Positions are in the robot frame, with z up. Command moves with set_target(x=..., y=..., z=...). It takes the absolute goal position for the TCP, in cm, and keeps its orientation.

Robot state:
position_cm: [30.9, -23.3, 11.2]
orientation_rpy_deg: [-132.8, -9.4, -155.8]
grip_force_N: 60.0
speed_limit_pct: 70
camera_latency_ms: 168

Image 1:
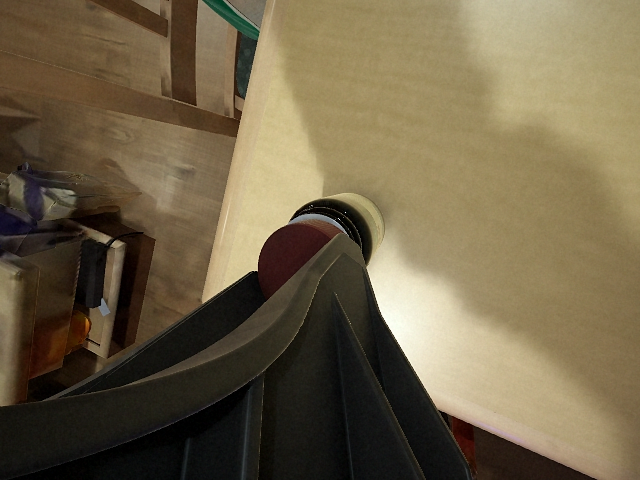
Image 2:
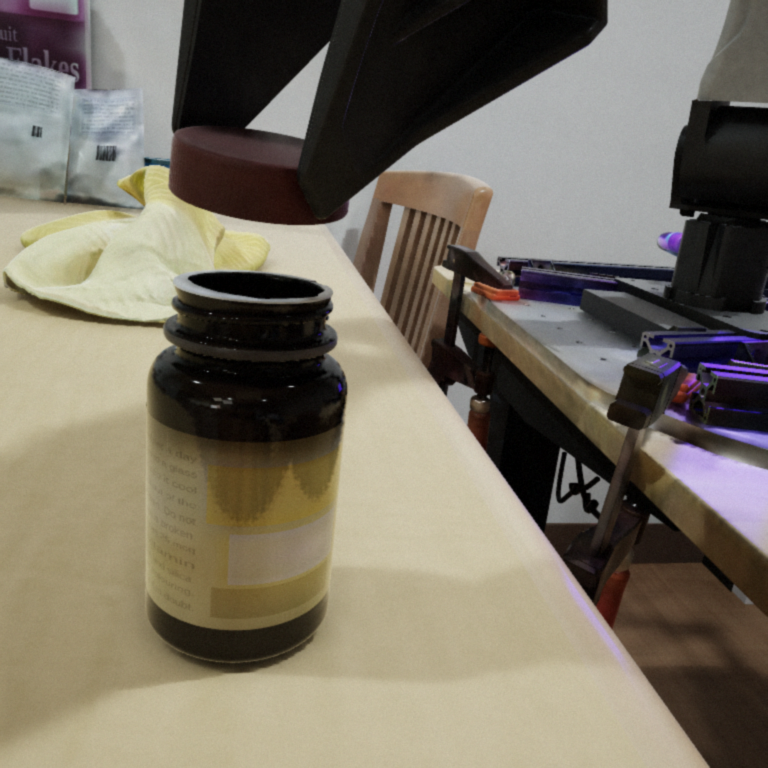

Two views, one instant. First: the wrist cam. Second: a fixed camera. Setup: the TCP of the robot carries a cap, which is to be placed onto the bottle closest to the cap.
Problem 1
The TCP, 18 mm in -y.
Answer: set_target(x=30.9, y=-25.1, z=11.2)
